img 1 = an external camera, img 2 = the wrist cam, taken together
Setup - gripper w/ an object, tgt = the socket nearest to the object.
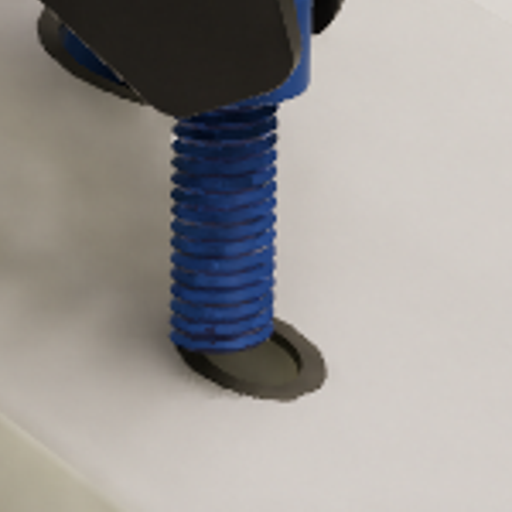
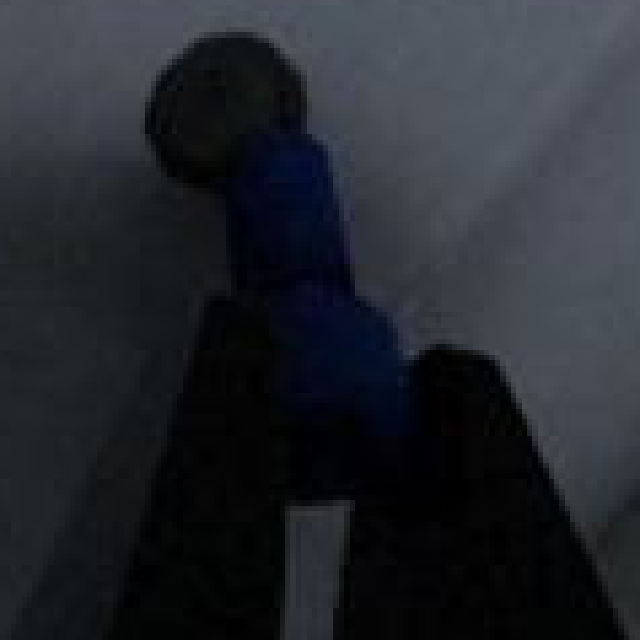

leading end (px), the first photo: [221, 336]
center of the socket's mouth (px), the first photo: [250, 351]
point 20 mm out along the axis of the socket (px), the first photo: [331, 140]
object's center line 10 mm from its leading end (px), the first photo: [223, 213]
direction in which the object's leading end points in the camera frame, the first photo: [-0.03, 0.99, 0.16]
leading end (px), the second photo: [274, 167]
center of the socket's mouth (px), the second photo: [227, 115]
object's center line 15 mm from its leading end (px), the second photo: [295, 303]
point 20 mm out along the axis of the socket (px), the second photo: [325, 223]
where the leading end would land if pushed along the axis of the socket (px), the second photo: [262, 154]
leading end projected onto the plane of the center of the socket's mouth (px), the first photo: [211, 363]

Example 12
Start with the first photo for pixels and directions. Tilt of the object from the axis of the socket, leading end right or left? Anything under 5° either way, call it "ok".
right

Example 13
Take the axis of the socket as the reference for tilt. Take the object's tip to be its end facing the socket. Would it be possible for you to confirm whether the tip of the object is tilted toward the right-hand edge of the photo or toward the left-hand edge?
It is tilted toward the right-hand edge.

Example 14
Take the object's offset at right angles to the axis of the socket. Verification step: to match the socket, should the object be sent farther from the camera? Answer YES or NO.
YES

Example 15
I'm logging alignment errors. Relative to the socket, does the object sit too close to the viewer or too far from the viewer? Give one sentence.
It sits too close to the viewer.

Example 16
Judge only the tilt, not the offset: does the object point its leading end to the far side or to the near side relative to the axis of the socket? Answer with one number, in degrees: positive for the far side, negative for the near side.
-9

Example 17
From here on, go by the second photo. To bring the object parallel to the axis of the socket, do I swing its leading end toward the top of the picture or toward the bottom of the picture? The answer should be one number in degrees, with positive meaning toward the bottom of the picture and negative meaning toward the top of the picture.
15

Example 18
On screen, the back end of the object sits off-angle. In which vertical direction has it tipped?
Down
